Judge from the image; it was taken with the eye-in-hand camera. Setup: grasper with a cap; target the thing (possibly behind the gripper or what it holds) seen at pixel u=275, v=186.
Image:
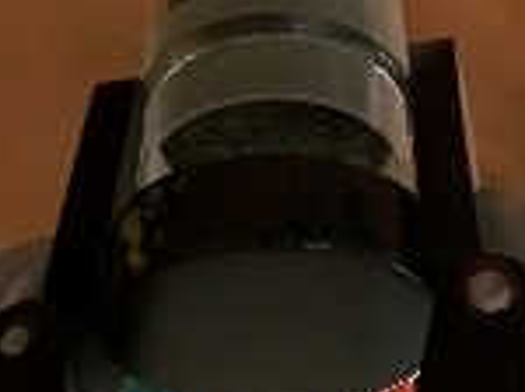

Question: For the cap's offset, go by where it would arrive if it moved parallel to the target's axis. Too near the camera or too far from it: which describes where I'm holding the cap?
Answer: Too near the camera.

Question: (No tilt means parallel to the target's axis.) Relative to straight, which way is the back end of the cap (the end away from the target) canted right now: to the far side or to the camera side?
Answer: Far side

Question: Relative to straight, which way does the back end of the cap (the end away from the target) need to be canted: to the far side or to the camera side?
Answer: Camera side
